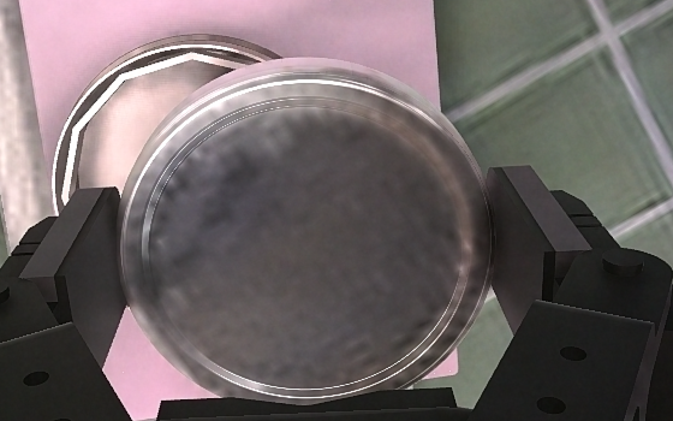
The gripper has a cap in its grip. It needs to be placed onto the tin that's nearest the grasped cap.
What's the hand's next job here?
Tilt the cap's back end 5° toward the viewer, pivoting on its leading end. Shift the cap 22 mm to the left and 4 mm away from the viewer. Then push it straight on.
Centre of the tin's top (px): [200, 193]
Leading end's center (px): [305, 236]
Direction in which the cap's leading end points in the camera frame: [0.01, -0.34, 0.94]
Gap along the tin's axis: 28 mm
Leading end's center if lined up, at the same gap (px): [185, 237]
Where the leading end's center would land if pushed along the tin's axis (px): [303, 192]
